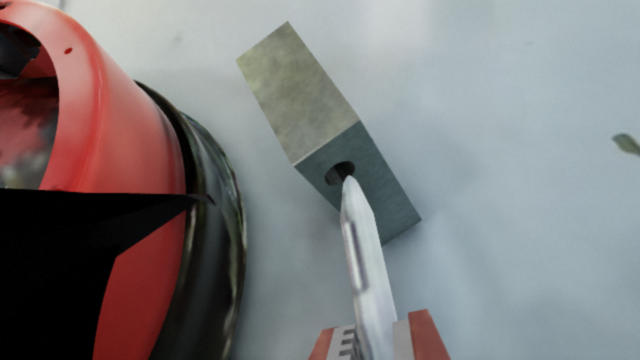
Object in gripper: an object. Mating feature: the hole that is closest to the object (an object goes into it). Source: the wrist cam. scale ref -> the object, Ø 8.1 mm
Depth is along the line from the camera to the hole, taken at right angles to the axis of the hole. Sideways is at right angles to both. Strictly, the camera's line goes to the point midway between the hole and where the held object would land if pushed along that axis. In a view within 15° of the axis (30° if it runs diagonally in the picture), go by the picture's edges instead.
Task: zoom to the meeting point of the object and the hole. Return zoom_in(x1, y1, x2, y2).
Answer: zoom_in(300, 110, 460, 270)
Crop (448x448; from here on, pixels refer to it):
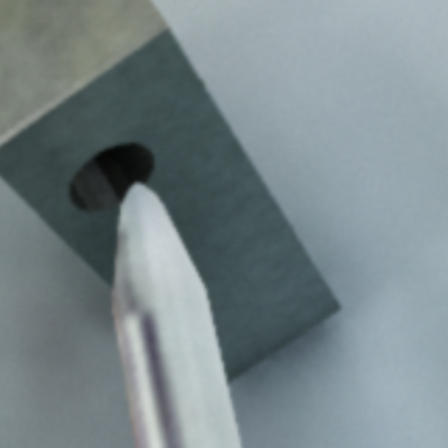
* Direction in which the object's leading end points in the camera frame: [-0.10, -0.73, 0.67]
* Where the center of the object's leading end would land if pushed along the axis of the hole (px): (127, 171)
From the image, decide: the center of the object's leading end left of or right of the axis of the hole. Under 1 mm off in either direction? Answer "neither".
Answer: Right
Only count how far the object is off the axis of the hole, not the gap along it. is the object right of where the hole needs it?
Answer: yes
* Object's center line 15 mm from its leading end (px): (161, 313)
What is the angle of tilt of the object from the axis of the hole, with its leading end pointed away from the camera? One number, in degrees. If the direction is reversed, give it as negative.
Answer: 9
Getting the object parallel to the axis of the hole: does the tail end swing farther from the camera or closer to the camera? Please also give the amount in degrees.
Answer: 9 degrees farther
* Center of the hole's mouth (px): (111, 178)
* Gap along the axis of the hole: 2.0 mm
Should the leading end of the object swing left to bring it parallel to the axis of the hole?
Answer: Yes
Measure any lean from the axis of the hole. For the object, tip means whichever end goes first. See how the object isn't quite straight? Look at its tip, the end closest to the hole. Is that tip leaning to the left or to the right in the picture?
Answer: Right
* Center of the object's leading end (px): (137, 186)
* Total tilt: 18 degrees
